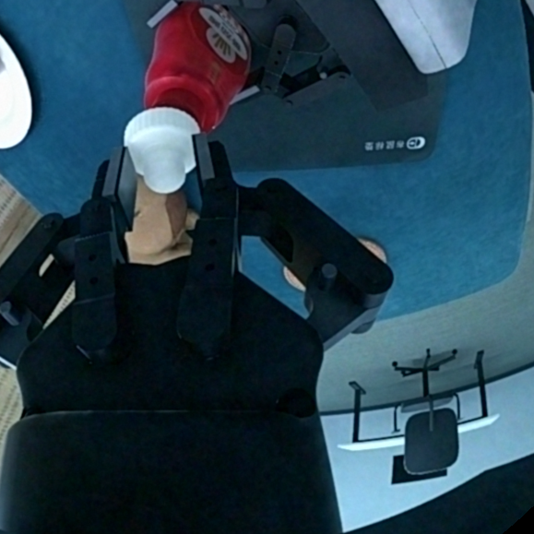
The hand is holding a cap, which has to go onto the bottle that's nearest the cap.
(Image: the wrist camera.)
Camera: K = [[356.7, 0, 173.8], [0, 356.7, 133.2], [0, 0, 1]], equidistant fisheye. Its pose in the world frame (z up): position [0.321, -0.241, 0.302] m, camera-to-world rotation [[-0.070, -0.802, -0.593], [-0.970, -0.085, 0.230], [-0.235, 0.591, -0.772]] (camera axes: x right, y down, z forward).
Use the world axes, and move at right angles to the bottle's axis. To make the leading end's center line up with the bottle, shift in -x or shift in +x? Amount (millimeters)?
0.1 mm +x
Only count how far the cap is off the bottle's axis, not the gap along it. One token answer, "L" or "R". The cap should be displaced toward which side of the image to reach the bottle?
R
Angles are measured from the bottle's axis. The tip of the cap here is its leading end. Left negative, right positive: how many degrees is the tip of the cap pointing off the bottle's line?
-17.7°
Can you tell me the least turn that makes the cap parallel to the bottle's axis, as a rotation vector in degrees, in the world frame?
[-16, 7, 0]
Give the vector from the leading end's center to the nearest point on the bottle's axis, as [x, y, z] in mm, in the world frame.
[0.1, -3.4, 0.0]
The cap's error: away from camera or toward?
Away from the camera.
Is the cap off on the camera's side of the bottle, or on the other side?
the other side
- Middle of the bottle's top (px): (174, 122)
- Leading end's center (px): (162, 136)
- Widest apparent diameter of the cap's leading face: 75 px
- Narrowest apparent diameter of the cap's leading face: 55 px
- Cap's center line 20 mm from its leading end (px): (164, 165)
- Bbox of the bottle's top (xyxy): [148, 98, 201, 144]
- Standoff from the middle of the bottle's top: 13.0 mm
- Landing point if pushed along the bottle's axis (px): (168, 122)
